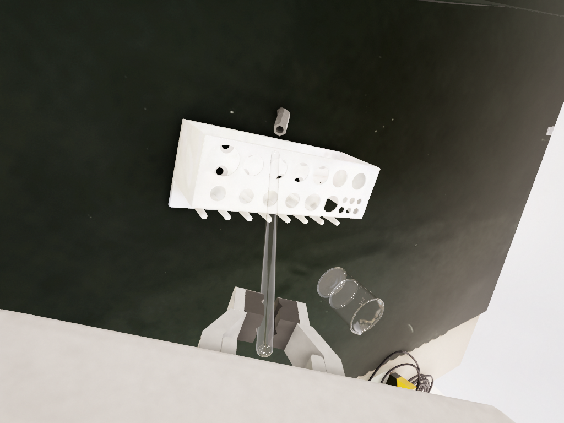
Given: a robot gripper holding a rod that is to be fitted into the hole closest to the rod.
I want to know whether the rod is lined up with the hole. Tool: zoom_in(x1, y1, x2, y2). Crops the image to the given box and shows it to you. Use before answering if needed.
zoom_in(240, 80, 340, 180)
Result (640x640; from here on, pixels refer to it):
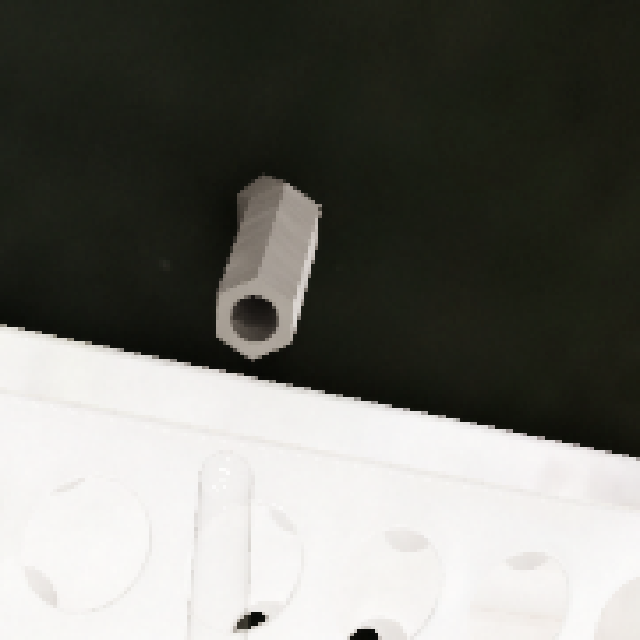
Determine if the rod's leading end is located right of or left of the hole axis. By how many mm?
2.3 mm right
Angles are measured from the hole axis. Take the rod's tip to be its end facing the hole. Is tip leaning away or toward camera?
away
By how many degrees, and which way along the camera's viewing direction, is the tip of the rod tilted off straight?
2° away from the camera
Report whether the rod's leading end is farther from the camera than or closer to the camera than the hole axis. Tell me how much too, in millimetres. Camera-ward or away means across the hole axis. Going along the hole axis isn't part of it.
7.1 mm closer
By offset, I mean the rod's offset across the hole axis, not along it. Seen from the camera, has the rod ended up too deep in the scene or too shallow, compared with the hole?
Too shallow
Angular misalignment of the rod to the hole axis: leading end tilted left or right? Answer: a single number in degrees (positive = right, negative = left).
-5
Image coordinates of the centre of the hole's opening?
(254, 319)
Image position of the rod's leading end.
(226, 468)
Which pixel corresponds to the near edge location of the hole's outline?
(260, 296)
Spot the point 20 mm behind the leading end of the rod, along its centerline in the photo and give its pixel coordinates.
(222, 531)
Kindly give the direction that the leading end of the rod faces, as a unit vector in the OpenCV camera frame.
[0.01, -0.58, 0.81]
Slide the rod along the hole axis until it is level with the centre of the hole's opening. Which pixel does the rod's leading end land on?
(278, 286)
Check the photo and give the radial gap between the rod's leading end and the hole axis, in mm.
7.4
